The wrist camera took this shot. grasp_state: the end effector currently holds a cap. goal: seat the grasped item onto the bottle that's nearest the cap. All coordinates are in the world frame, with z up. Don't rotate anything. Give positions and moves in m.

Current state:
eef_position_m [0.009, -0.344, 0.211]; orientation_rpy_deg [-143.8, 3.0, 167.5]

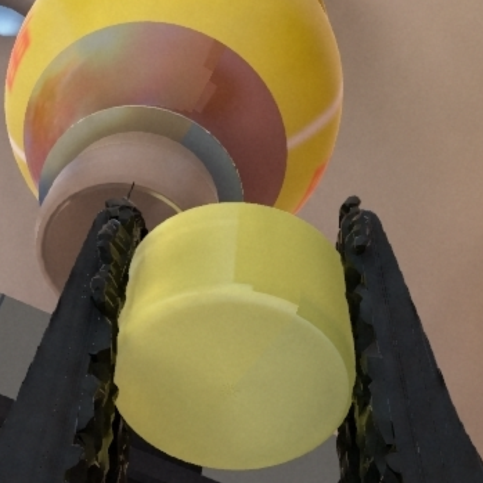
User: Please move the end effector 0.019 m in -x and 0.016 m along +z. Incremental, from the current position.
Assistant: [-0.019, 0.000, 0.016]
